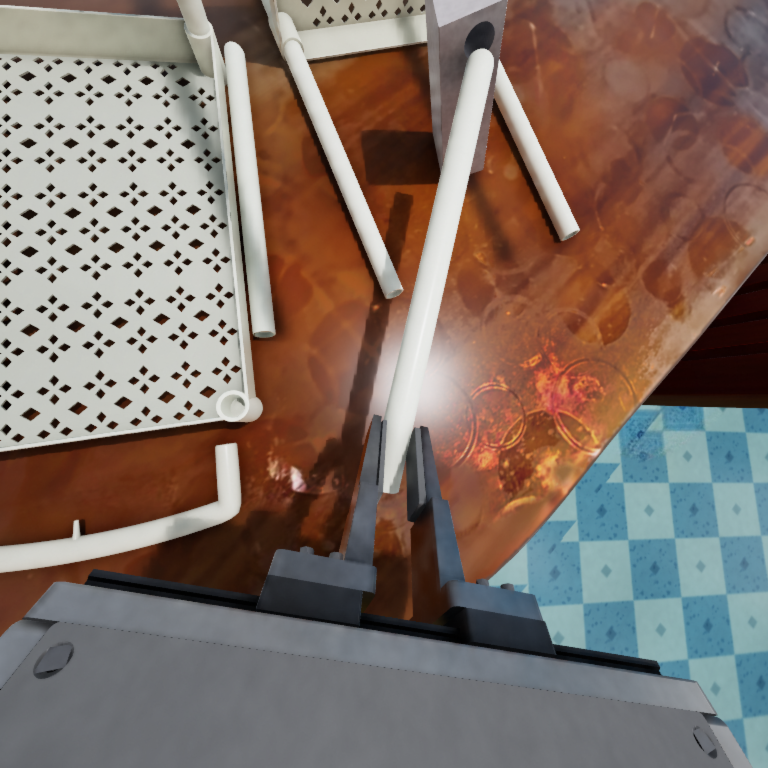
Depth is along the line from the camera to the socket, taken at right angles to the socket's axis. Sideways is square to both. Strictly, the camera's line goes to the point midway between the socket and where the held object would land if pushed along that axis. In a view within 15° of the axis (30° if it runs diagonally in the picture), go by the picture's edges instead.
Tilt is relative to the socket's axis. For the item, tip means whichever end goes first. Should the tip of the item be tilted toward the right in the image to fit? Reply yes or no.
no
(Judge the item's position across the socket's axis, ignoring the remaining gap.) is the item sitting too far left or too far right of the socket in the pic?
too far left
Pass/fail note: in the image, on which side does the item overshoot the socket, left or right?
Left
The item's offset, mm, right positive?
-2.4 mm
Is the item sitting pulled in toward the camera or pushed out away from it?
Pushed out away from the camera, 3.9 mm.
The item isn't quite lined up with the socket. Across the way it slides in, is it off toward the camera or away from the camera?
away
